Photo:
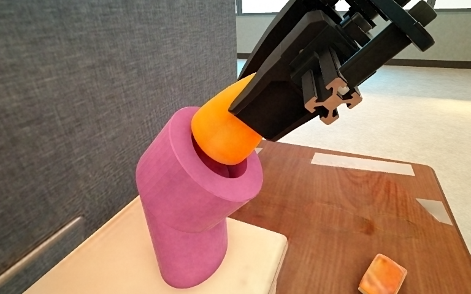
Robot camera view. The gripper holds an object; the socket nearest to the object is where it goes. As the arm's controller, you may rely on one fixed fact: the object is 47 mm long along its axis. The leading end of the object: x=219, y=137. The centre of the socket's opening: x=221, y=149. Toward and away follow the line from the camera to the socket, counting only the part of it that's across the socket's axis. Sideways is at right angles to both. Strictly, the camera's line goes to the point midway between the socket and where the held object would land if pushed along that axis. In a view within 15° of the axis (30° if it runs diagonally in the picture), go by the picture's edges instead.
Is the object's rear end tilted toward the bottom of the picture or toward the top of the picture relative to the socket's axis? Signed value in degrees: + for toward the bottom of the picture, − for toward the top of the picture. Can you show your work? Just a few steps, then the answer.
Leading end at x=219, y=137
10 mm back along its center line: x=230, y=126
If it were straight, that would be at x=230, y=126
The difference has a component of 0.0 px toward the bottom of the picture
At about 1.9 px/mm, that's 0.0 / 1.9 = 0.0 mm
Its rear end leans asin(0.0 / 10) = 0° that way
So: 0
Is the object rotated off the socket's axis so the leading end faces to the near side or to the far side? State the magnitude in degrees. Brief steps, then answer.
If it were straight, the object would be seen about 57° from end-on
It's seen about 54° from end-on
Its rear end leans 57 - 54 = 3° to the near side, so its leading end points to the far side
So: far side, 3°
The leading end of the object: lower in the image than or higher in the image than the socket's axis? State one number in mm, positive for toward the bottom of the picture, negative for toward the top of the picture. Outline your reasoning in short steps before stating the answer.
Leading end at x=219, y=137, socket at x=221, y=149
Gap along the axis ≈ 3.5 mm
Pushed straight in, it lands at x=216, y=141
Its miss has a component of 9.2 px toward the top of the picture
Scale that way ≈ 1.81 px/mm
Offset = 9.2 / 1.81 = 5.1 mm
So: -5.1
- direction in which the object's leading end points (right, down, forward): [-0.60, 0.55, 0.58]
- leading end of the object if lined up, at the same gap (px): x=224, y=145
